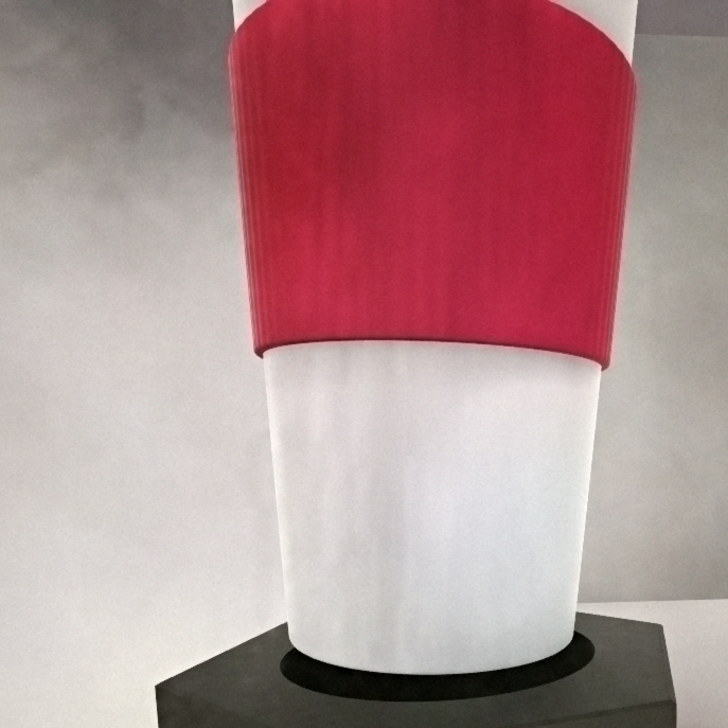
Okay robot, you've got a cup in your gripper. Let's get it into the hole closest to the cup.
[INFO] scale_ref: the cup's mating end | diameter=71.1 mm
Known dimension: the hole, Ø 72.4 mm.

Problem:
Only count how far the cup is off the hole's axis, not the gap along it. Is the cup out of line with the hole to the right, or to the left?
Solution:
left
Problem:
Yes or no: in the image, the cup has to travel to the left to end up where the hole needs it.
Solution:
No
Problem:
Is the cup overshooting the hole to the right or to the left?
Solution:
left
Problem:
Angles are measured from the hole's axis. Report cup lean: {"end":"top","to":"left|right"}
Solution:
{"end":"top","to":"right"}
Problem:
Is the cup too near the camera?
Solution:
No
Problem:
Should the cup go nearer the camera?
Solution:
Yes
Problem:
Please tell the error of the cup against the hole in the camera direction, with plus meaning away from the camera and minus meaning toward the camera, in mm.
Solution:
+5.7 mm
